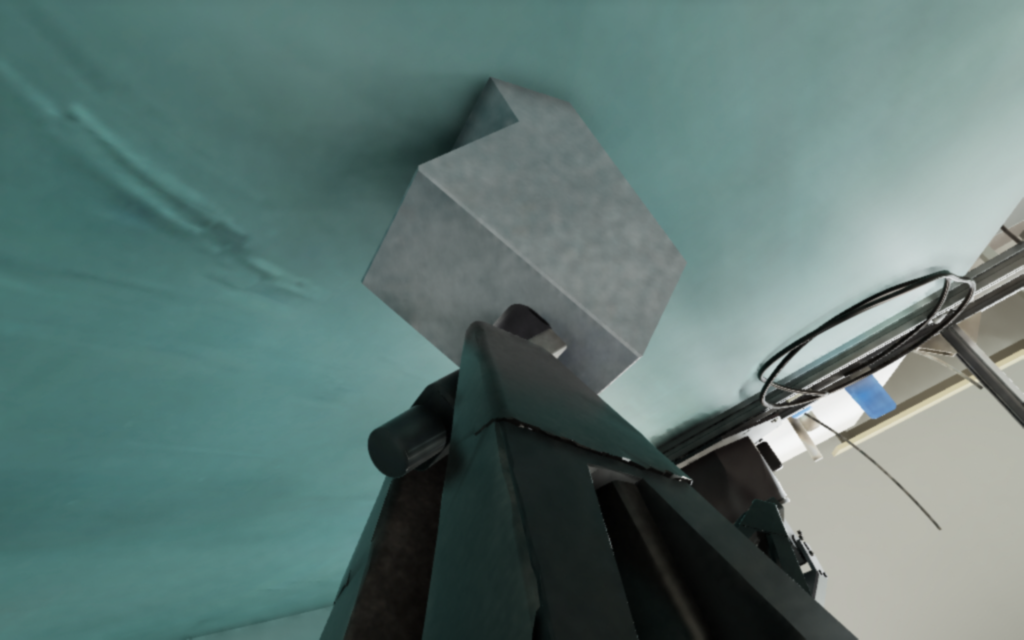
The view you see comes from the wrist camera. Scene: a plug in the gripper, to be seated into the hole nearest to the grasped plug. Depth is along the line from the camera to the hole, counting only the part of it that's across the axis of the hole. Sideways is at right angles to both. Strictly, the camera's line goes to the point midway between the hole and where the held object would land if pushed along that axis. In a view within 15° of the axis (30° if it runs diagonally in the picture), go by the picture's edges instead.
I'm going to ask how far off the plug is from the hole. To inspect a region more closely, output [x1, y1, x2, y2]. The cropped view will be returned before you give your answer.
[290, 220, 710, 640]
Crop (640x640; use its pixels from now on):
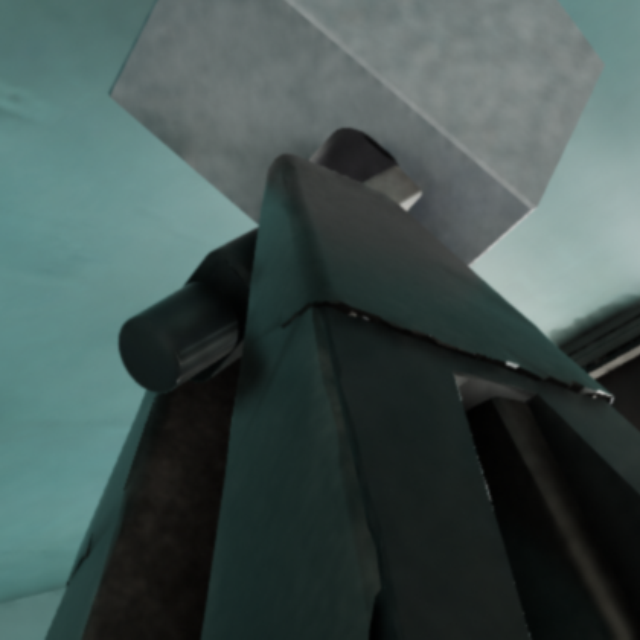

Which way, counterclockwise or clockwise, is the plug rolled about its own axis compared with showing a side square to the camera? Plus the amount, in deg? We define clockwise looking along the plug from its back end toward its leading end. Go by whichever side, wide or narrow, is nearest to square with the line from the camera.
Counterclockwise, 14 deg

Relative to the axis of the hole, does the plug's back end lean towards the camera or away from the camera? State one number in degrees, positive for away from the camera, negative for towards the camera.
-7

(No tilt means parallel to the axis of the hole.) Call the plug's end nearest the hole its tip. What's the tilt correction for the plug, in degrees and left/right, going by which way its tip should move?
12° left

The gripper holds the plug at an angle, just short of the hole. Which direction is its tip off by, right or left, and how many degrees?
Right, 12 degrees

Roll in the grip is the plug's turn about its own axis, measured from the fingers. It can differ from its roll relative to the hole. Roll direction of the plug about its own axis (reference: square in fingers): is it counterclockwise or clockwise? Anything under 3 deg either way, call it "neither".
neither

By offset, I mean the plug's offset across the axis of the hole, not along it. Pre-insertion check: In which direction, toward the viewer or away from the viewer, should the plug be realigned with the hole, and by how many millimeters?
Away from the viewer, 3.4 mm

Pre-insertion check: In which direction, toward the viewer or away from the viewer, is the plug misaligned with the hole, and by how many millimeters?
Toward the viewer, 3.4 mm

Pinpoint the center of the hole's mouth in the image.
(340, 189)

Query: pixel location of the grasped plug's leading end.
(379, 212)

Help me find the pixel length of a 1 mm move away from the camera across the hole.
6.4

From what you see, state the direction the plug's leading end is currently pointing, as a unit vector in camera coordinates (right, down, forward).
[0.52, -0.24, 0.82]

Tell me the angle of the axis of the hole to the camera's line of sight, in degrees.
41 deg

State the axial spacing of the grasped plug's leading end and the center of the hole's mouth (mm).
2.9 mm

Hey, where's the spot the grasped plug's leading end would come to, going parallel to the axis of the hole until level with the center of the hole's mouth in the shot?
(388, 199)

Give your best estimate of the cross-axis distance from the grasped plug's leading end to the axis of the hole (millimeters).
6.1 mm
